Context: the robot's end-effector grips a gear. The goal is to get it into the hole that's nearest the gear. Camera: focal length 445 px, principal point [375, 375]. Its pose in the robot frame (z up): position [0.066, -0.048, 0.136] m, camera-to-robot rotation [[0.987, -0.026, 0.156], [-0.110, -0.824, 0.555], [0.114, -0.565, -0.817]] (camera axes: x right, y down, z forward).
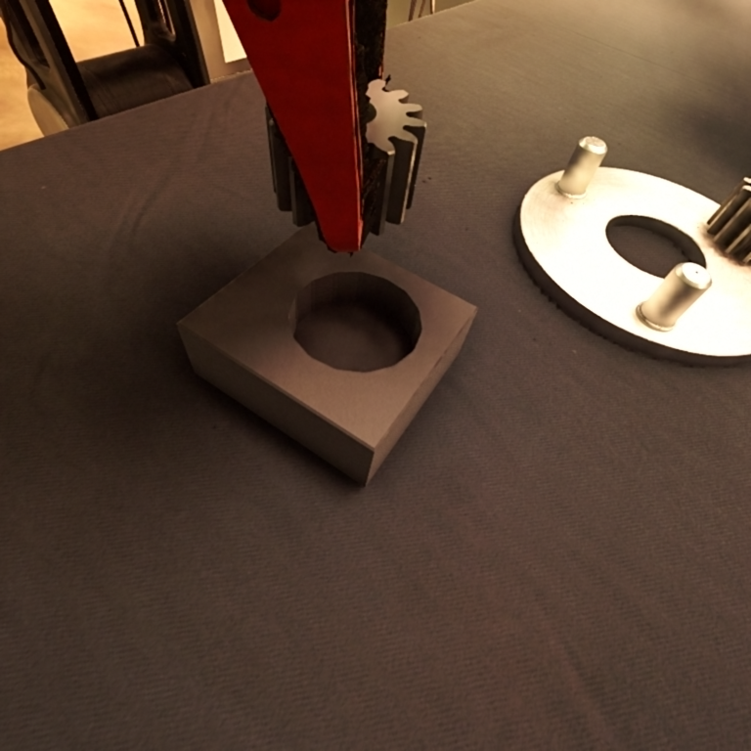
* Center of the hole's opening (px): [356, 317]
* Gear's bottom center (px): [343, 194]
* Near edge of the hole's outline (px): [352, 372]
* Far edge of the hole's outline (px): [359, 271]
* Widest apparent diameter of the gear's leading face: 138 px
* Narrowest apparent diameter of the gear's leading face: 84 px
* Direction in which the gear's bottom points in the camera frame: [-0.10, 0.54, 0.83]
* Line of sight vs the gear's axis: 55 degrees

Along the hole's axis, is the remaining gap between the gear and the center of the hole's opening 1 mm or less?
No
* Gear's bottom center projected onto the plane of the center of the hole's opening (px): [339, 262]

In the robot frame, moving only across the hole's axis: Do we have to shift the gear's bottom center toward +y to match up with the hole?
No

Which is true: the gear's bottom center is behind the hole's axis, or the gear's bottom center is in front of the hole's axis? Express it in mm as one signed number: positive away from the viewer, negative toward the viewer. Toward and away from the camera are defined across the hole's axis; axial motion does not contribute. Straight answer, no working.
25.8

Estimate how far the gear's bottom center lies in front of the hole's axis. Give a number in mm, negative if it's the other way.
-25.8

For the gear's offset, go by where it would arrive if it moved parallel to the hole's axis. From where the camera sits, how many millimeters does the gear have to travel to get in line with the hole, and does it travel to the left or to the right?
7.4 mm, to the right

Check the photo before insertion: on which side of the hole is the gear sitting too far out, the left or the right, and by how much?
The left, 7.4 mm

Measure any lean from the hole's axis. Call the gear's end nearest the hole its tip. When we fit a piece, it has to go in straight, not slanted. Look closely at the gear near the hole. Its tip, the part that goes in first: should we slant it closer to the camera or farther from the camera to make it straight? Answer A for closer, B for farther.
A

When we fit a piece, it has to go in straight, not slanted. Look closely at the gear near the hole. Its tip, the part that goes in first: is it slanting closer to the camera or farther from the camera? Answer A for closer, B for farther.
B

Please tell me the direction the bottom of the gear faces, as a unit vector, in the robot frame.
[0.02, 0.03, -1.00]

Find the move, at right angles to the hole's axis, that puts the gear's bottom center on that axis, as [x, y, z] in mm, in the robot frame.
[3.8, -26.6, 0.0]

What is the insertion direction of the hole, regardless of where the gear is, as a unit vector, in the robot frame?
[0.00, 0.00, -1.00]
